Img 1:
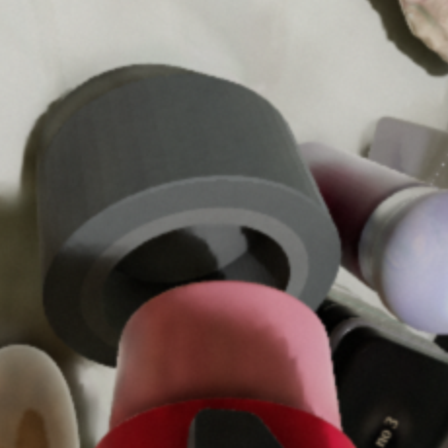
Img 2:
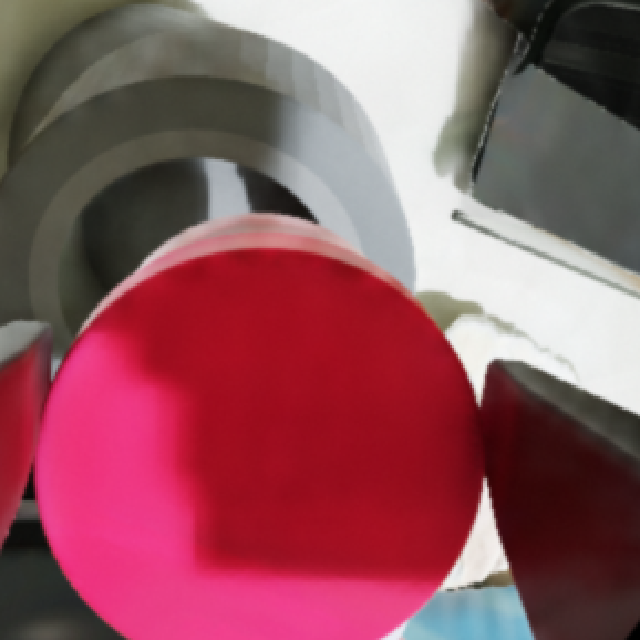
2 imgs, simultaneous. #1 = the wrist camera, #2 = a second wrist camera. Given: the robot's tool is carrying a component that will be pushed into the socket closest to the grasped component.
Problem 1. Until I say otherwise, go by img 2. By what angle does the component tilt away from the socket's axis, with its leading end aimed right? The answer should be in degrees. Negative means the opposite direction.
0

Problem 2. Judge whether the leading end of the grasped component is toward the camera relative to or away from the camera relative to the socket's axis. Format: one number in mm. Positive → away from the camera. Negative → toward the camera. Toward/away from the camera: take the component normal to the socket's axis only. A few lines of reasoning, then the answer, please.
Img 2: leading end at (257, 358), socket at (198, 290)
Img 1: leading end at (224, 348), socket at (197, 292)
Let g be the gap along the axis, d the offset away from img 2's camera, and s the offset to the right in img 2
s ≈ 11.4 mm
In img 2 it looks 9.7 mm out along the axis: 0.46 g + 0.89 d - 0.06 s = 9.7
In img 1 it looks 14.6 mm out along the axis: 0.79 g + 0.26 d - 0.55 s = 14.6
Solving: g = 27.2 mm, d = -2.4 mm
So: -2.4

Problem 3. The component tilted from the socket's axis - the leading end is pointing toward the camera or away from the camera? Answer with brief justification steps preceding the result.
If it were straight, the component would be seen about 31° from end-on
It's seen about 18° from end-on
Its tail end leans 31 - 18 = 13° toward the camera, so its leading end points away from the camera
So: Away
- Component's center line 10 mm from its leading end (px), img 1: (224, 383)
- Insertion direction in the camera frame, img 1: [-0.21, -0.75, 0.63]
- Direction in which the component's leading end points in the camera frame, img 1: [0.01, -0.72, 0.70]
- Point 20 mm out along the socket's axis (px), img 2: (190, 343)
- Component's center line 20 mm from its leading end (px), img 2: (259, 402)
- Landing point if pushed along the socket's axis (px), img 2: (259, 284)
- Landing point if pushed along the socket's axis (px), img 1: (201, 264)

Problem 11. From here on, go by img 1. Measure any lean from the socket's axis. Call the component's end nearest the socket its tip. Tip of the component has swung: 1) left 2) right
2

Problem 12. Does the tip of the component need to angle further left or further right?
Further left
